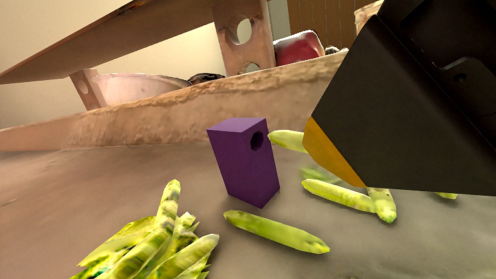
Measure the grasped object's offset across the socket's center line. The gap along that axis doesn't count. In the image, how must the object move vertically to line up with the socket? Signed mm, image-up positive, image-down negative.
-5.2 mm

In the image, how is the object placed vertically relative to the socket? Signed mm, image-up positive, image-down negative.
+5.2 mm

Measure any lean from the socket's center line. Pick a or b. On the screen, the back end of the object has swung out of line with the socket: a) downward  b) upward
a
